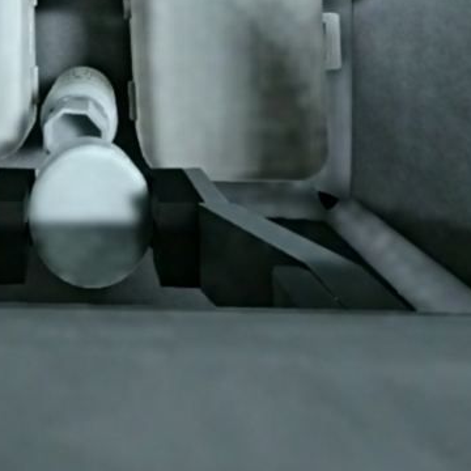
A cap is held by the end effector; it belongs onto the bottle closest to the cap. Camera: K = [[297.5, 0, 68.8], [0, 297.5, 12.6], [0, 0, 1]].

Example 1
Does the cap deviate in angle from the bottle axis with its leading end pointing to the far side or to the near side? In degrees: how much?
far side, 16 deg
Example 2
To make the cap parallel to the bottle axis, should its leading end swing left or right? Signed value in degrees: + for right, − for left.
+3
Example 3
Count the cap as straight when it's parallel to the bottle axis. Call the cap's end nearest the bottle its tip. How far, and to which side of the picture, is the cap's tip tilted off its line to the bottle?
3° to the left
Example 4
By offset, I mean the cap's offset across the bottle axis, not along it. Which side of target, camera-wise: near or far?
Far.
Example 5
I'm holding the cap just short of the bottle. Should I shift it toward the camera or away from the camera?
I should shift it toward the camera.
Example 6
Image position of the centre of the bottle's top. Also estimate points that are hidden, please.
(74, 140)
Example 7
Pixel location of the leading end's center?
(87, 193)
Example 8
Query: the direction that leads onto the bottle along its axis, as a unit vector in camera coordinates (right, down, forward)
[0.11, -0.03, 0.99]
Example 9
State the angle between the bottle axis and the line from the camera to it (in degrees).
25 deg
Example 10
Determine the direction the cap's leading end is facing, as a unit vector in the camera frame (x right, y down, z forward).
[0.01, 0.24, 0.97]
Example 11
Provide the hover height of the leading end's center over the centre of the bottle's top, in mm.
25.9 mm
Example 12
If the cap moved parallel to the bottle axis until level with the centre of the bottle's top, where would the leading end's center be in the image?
(91, 148)
